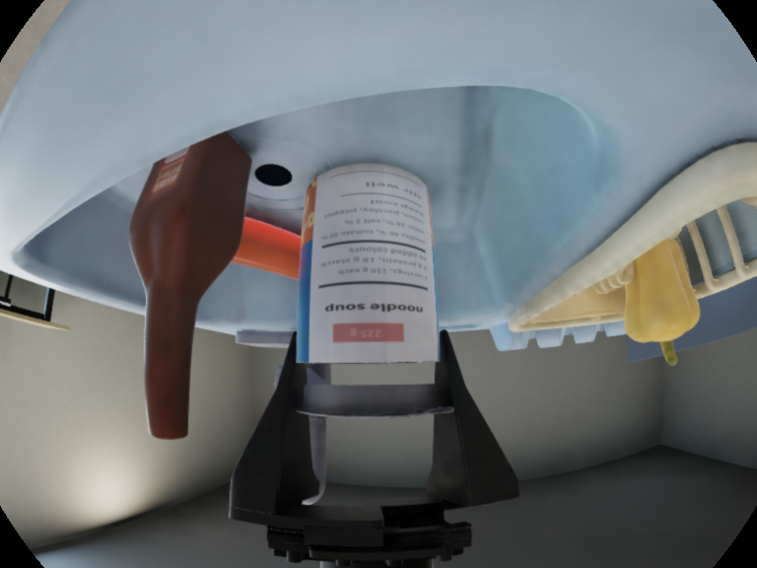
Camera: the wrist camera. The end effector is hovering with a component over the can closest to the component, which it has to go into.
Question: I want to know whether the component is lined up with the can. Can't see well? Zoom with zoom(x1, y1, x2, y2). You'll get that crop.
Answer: zoom(210, 278, 500, 568)
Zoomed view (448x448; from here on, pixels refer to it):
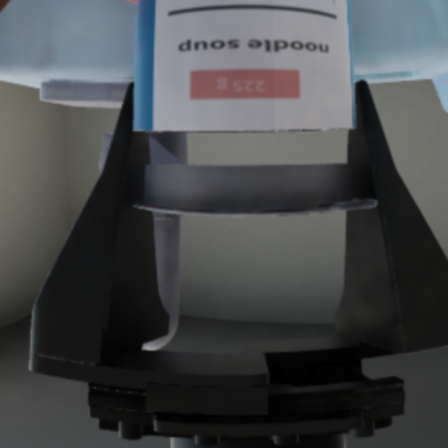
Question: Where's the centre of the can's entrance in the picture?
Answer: [244, 131]
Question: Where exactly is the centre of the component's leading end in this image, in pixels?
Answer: [248, 166]
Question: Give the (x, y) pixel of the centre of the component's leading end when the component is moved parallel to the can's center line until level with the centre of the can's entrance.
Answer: [247, 131]
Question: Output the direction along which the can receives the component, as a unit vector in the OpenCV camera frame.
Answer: [-0.02, -0.96, 0.27]
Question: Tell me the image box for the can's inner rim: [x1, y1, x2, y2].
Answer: [137, 128, 352, 132]
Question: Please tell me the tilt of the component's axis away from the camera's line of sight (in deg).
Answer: 89
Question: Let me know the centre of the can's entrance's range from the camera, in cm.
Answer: 13.3 cm
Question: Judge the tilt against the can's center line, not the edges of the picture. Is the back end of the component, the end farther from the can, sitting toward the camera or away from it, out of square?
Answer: Toward the camera
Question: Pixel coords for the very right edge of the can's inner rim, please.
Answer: [350, 128]
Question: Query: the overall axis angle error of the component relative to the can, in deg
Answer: 5
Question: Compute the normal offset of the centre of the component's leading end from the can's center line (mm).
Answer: 5
